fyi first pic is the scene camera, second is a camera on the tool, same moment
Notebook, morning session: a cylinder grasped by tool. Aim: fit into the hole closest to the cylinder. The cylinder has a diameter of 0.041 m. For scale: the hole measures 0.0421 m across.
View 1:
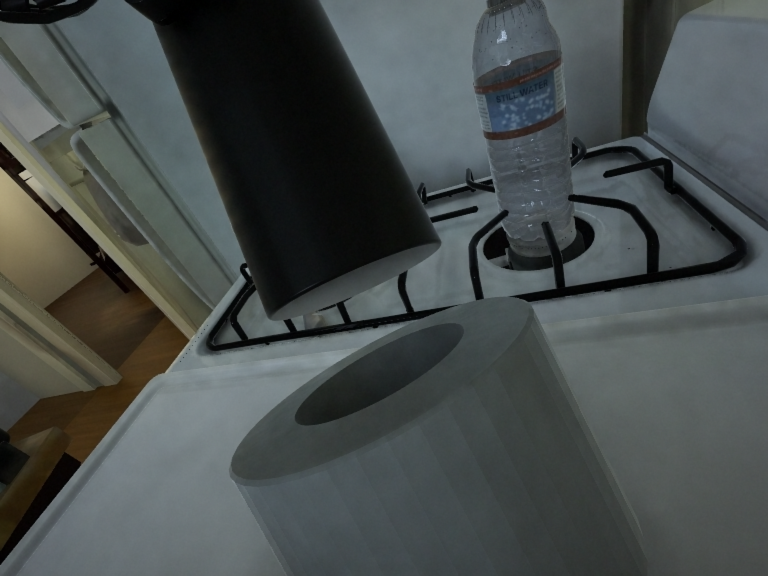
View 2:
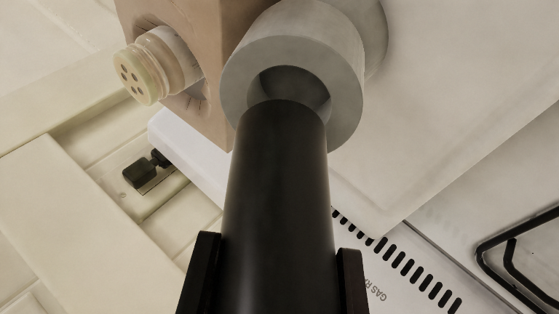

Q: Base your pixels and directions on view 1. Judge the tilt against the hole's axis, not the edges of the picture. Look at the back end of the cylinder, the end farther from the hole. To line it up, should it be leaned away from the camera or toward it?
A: Toward it
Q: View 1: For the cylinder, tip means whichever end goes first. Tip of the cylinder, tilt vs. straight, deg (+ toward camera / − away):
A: 9°
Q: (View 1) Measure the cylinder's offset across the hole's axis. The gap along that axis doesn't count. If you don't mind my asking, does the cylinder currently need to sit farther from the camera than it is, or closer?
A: farther
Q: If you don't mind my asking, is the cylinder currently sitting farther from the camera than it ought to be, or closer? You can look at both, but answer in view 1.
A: closer
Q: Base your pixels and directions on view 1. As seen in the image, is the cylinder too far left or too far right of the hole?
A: Too far right
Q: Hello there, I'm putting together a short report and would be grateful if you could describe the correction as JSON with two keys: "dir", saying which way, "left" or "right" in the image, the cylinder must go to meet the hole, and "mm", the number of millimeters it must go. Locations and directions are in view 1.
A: {"dir": "left", "mm": 5}
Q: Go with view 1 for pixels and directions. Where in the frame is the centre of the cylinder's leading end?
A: (358, 285)
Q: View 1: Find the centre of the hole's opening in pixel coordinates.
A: (379, 367)
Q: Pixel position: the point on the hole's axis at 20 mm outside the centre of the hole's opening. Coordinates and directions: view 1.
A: (338, 290)
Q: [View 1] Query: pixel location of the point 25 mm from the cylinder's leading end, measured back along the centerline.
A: (314, 187)
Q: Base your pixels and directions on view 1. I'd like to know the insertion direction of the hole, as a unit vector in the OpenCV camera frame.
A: [0.46, 0.89, 0.05]
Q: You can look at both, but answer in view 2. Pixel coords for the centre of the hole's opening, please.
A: (288, 105)
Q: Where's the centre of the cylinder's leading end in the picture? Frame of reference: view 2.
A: (280, 135)
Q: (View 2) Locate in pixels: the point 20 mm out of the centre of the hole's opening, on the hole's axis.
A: (280, 129)
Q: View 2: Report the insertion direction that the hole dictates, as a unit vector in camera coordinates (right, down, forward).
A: [0.19, -0.64, 0.74]
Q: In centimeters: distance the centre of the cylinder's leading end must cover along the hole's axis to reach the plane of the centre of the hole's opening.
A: 1.9 cm
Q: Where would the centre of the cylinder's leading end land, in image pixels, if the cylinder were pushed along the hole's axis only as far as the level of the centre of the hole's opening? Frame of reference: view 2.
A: (288, 113)
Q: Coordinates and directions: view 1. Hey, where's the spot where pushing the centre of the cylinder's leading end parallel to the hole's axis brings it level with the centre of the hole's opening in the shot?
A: (397, 359)
